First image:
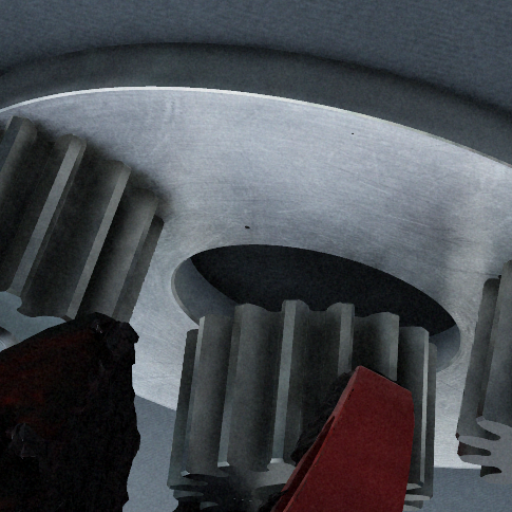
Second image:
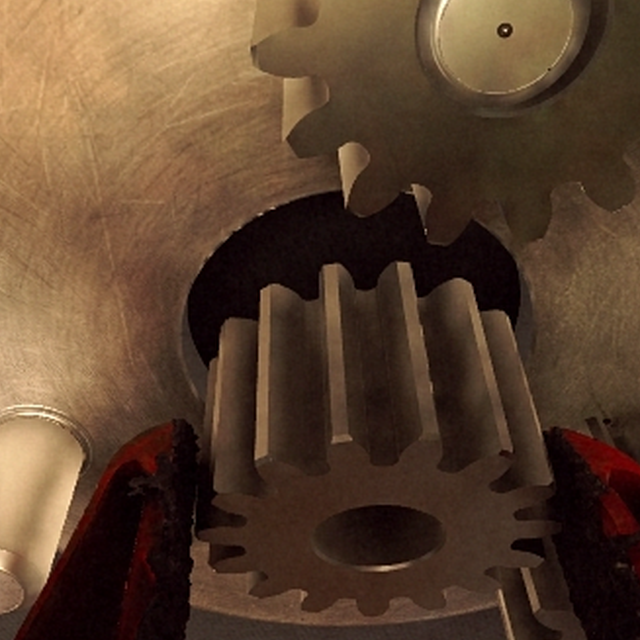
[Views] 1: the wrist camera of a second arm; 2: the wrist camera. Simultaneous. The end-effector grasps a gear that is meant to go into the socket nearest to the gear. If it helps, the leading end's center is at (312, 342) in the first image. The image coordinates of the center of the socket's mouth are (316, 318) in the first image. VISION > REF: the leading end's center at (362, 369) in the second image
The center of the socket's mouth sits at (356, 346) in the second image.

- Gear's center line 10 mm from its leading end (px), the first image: (308, 401)
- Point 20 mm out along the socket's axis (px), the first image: (286, 430)
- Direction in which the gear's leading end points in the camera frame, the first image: [0.00, -0.84, 0.54]
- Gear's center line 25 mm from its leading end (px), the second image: (378, 538)
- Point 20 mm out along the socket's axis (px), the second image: (368, 449)
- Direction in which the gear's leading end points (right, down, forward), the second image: [0.00, -0.68, 0.74]
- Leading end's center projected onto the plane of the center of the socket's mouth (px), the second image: (359, 348)
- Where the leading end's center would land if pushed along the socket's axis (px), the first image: (319, 318)
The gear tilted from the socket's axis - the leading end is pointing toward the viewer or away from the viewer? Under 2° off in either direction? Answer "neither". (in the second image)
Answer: Toward
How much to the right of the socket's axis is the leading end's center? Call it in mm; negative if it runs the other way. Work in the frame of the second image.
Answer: +0.5
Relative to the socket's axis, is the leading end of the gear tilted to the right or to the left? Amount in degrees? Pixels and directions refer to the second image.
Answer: Right, 1°
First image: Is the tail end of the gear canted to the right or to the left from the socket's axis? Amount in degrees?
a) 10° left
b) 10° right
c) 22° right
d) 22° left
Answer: b
